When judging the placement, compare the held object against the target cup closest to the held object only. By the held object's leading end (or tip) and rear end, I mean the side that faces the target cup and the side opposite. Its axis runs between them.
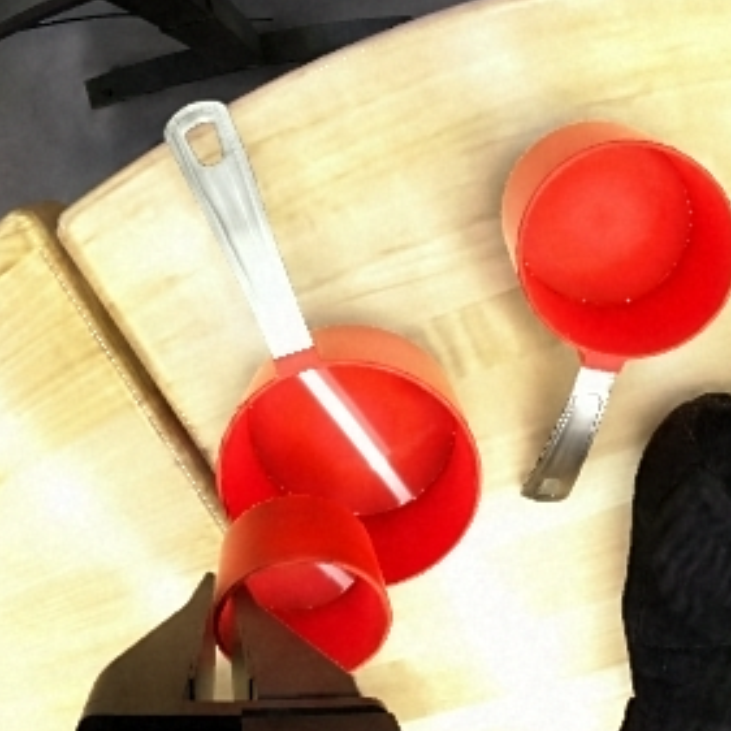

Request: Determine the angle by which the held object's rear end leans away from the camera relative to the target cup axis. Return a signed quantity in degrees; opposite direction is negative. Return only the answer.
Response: 0
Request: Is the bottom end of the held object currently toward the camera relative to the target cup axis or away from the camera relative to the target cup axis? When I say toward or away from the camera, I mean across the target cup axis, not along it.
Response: away
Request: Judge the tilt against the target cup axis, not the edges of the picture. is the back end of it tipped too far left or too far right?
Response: right
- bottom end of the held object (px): (295, 555)
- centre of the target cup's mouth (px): (348, 488)
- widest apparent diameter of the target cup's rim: 254 px
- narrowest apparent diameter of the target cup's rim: 219 px
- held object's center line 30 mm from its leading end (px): (301, 617)
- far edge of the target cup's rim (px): (334, 586)
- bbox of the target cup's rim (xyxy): [222, 366, 476, 586]
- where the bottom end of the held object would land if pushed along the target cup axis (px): (297, 539)
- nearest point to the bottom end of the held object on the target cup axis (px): (347, 503)
